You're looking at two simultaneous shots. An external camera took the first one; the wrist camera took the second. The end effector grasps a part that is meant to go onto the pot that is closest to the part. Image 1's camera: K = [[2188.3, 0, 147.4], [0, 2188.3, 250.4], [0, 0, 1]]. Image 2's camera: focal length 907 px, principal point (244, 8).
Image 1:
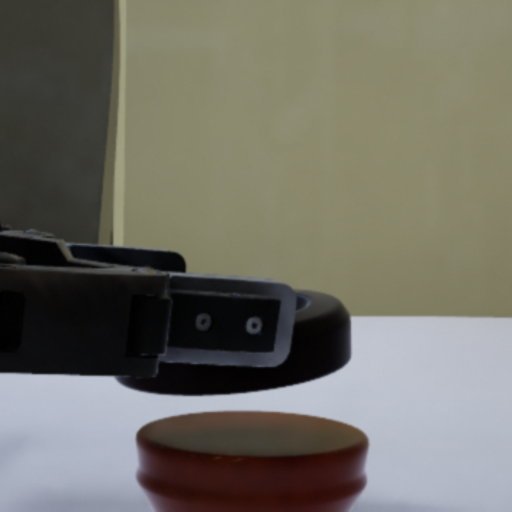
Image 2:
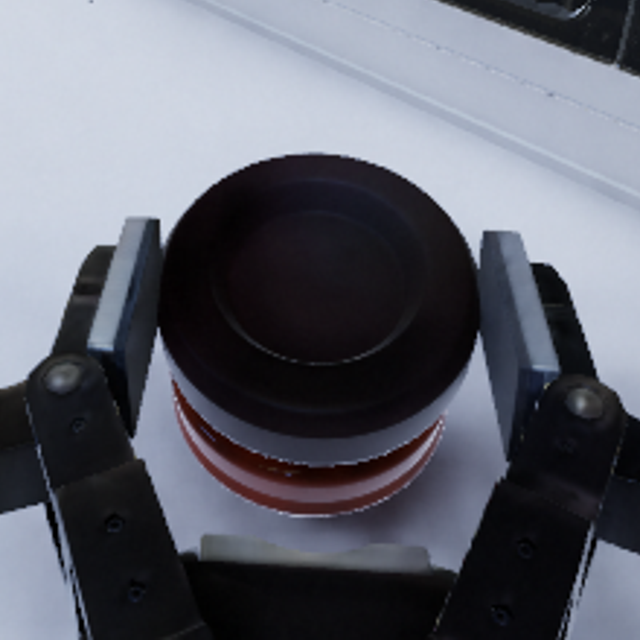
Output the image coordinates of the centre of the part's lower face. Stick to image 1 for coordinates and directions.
(232, 368)

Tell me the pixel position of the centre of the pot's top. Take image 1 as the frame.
(252, 432)

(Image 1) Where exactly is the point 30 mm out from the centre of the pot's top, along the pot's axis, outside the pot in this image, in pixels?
(254, 326)

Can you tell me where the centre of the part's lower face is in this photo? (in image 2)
(315, 312)

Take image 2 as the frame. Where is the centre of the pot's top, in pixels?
(309, 343)

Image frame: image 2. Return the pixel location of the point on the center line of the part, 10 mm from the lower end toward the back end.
(315, 284)

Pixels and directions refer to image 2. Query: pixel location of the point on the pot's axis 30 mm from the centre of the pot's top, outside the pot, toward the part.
(312, 250)

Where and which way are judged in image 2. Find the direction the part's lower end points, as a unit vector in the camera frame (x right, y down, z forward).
[0.04, 0.79, 0.61]

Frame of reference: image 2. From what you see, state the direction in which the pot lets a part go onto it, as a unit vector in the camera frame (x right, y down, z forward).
[0.02, 0.85, 0.52]

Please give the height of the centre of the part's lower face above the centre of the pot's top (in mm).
18.7

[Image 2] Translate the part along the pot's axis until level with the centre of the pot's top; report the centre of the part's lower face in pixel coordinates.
(313, 369)

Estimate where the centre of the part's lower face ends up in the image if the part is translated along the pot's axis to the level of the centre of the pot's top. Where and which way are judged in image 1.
(231, 434)

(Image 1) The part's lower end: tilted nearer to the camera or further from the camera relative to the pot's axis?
Further

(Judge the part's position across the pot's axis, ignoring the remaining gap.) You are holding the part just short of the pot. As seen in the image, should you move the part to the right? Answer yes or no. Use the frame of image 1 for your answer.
Yes

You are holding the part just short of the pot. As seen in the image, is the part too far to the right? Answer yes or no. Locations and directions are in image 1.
No

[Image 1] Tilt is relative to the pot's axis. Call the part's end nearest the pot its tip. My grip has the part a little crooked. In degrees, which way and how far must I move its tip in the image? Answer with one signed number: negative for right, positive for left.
6°

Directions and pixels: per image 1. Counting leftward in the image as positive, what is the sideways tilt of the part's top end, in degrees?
6°

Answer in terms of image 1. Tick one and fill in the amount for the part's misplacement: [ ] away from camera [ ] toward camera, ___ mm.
Toward camera, 3.9 mm

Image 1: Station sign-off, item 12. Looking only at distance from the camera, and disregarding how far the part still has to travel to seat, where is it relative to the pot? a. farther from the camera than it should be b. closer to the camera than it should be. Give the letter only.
b

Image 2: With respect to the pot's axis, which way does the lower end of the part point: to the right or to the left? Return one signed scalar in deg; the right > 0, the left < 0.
1
